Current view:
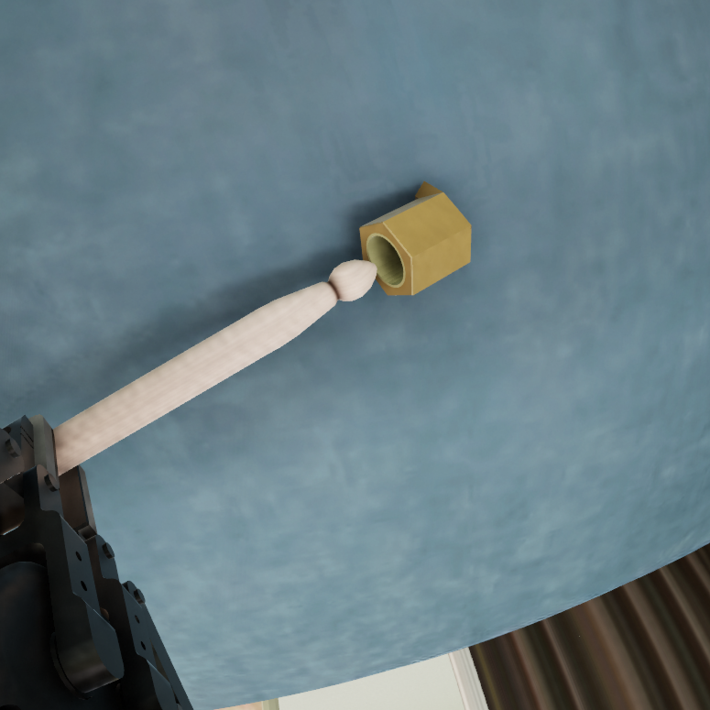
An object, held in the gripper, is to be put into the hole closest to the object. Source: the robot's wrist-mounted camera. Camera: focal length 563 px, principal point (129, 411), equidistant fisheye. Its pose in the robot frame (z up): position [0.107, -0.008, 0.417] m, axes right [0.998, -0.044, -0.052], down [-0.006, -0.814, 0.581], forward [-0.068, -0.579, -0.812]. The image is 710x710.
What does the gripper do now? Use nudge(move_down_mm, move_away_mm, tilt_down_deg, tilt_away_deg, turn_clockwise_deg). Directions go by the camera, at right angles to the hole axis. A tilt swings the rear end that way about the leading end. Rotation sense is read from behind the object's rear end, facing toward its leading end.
nudge(-0.1, -7.4, -2, -6, 0)
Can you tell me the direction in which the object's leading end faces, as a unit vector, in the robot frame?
[0.86, 0.42, -0.28]
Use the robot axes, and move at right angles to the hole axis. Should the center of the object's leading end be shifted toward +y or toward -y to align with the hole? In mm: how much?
+y, 4.3 mm
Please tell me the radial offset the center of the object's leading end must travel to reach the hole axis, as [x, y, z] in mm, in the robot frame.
[0.8, 4.3, 5.9]
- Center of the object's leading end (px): (375, 266)
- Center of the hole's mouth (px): (385, 260)
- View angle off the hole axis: 58°
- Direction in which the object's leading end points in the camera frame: [0.86, -0.51, -0.07]
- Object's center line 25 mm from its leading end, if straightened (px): (321, 295)
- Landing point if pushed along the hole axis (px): (376, 265)
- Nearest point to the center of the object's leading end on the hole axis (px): (384, 260)
